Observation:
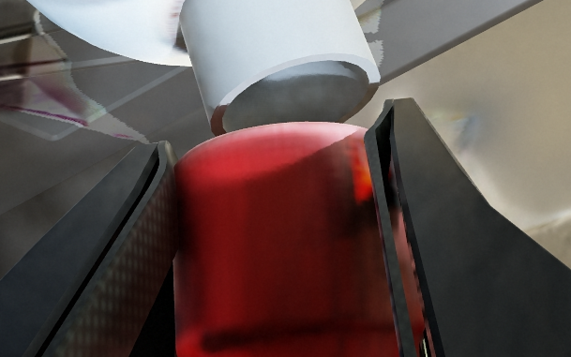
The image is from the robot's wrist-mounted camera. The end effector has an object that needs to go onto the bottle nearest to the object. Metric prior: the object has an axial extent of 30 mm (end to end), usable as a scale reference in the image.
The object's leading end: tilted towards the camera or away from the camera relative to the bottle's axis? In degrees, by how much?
towards, 3.9 degrees
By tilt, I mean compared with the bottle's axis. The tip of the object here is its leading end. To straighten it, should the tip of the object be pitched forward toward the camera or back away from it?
The tip should be pitched back away from the camera.
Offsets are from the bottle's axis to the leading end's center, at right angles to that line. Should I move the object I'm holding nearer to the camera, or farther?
I should move it farther.
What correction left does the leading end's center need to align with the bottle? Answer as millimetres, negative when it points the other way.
-3.5
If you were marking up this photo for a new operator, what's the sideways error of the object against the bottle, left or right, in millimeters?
Left, 3.5 mm
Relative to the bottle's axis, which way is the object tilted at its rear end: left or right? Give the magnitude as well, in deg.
left, 12.8 degrees
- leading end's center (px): (286, 160)
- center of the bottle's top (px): (296, 104)
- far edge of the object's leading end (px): (301, 193)
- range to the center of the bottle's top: 12.0 cm
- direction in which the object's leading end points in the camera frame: [-0.11, -0.90, 0.43]
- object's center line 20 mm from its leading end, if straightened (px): (338, 315)
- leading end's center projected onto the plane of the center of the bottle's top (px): (270, 111)
